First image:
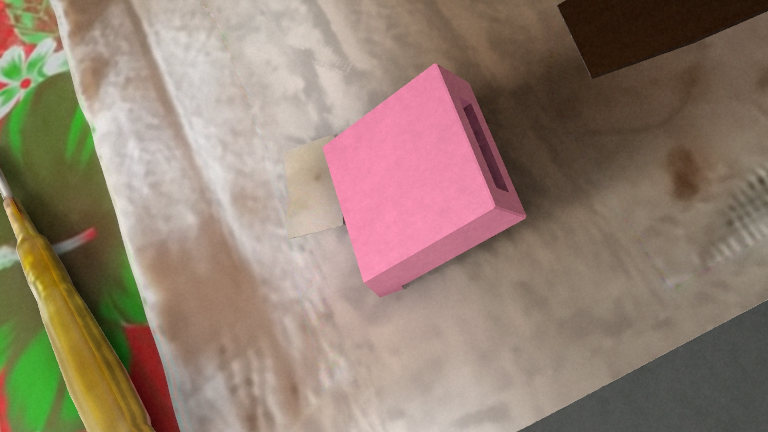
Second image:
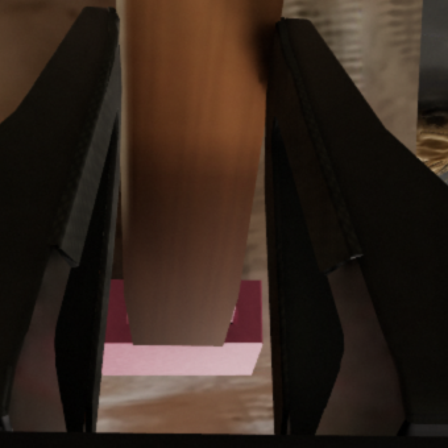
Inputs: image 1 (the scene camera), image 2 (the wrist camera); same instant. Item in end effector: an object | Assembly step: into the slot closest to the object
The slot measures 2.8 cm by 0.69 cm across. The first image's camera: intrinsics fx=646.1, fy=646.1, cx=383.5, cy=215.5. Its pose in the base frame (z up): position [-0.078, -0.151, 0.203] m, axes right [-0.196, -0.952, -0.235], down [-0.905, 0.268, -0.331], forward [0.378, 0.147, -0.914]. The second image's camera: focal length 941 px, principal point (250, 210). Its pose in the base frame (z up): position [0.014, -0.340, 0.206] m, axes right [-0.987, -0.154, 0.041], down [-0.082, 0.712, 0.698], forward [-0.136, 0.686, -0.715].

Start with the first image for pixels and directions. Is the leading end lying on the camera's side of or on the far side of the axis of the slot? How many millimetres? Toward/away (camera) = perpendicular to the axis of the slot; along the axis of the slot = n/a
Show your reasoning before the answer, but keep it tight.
The first image: leading end at (573, 41), slot at (483, 143)
The second image: leading end at (178, 342), slot at (182, 310)
Let g be the gap along the axis, d the offset away from the first image's camera, and s the offset downward in the first image
s ≈ -8.1 mm
In the first image it looks 27.3 mm out along the axis: 0.95 g + 0.32 d + 0.01 s = 27.3
In the second image it looks -6.8 mm out along the axis: 0.25 g + 0.85 d + 0.46 s = -6.8
Solving: g = 33.3 mm, d = -13.4 mm
Answer: Camera's side, 13.4 mm
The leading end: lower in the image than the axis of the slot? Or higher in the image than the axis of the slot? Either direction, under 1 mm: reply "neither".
Higher
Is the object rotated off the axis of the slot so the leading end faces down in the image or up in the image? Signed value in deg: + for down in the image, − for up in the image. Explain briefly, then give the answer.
Leading end at (573, 41)
10 mm back along its center line: (620, 20)
If it were straight, that would be at (617, 12)
The difference has a component of 8.4 px down in the image
At about 4.87 px/mm, that's 8.4 / 4.87 = 1.7 mm
Its back end leans asin(1.7 / 10) = 10° that way, so its leading end points up in the image
Answer: -10
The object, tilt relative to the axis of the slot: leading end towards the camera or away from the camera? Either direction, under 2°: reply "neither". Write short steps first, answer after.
If it were straight, the object would be seen about 82° from end-on
It's seen about 96° from end-on
Its back end leans 96 - 82 = 14° away from the camera, so its leading end points towards the camera
Answer: Towards
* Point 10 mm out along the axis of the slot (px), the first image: (516, 122)
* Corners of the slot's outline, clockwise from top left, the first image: (457, 95), (471, 102), (509, 192), (496, 187)
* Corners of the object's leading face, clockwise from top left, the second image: (132, 339), (223, 340), (223, 346), (132, 345)
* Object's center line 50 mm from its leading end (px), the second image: (187, 197)
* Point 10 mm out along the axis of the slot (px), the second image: (182, 300)
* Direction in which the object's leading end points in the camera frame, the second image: [-0.09, 0.61, 0.79]
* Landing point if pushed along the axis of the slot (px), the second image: (178, 372)
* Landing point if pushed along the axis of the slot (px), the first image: (449, 125)
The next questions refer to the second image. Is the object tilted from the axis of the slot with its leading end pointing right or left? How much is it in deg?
Left, 2°
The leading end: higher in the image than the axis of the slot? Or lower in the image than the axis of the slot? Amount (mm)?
Lower, 15.5 mm
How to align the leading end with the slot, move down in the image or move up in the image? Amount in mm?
Up, 15.5 mm
